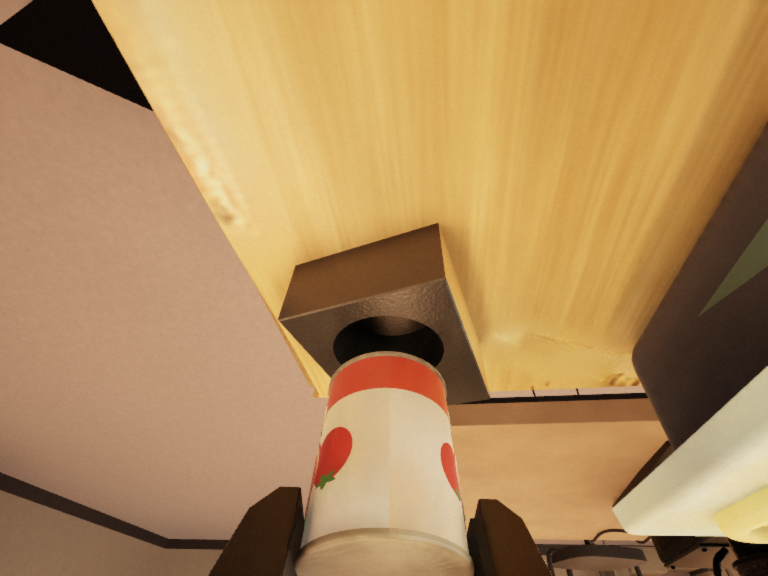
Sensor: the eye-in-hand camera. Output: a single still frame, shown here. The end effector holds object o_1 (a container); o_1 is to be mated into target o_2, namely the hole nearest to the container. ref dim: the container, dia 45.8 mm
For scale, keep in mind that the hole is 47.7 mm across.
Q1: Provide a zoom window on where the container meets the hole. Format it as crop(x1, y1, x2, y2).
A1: crop(200, 186, 590, 576)
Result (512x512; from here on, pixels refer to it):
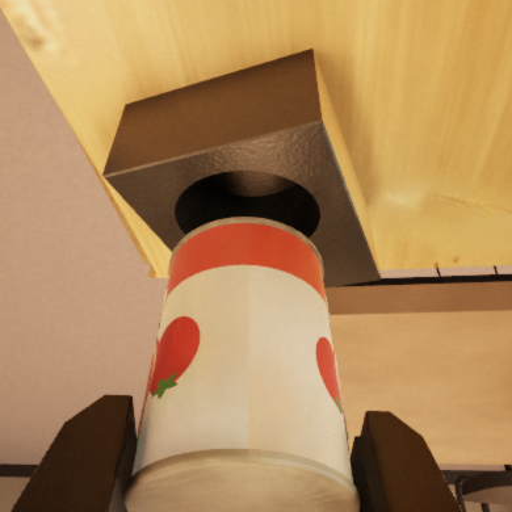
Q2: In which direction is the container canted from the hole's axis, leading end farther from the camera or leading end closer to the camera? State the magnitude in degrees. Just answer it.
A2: 10.6 degrees farther
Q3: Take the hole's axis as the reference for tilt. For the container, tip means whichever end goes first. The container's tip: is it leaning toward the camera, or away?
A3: away
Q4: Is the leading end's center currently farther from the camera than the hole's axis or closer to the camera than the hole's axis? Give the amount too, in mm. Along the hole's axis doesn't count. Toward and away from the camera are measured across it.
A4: 0 mm
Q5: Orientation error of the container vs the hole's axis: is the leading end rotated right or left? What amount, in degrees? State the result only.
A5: 0.5 degrees left
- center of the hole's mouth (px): (247, 218)
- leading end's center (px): (245, 271)
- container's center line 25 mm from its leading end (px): (244, 350)
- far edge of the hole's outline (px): (245, 256)
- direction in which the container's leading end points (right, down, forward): [0.02, -0.56, 0.83]
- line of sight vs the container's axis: 50.4 degrees
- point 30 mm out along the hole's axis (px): (244, 306)
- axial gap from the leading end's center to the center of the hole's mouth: 19 mm
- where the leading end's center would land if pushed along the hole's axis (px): (247, 217)
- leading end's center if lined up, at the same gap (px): (245, 272)
